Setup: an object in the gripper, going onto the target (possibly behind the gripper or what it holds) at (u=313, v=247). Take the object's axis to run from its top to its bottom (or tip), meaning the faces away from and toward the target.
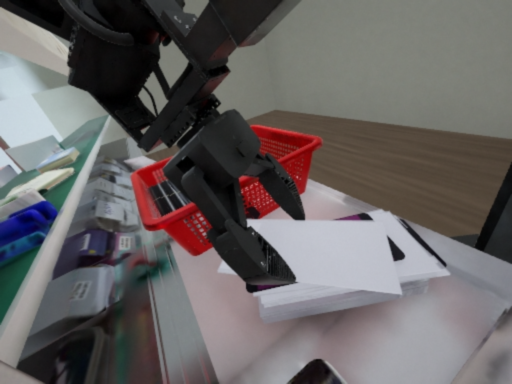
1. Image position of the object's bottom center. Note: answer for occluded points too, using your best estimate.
(300, 246)
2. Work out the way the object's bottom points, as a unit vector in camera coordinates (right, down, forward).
[0.23, 0.82, 0.52]
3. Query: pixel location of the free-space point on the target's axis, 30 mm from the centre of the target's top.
(311, 228)
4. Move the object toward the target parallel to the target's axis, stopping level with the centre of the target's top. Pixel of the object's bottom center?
(301, 248)
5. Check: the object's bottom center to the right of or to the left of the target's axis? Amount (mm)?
14 mm left
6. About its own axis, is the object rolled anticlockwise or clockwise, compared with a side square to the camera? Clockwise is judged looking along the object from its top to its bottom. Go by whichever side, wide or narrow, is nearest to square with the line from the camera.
clockwise
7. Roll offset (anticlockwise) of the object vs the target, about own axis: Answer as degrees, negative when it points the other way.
-22
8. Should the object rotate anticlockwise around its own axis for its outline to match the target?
yes
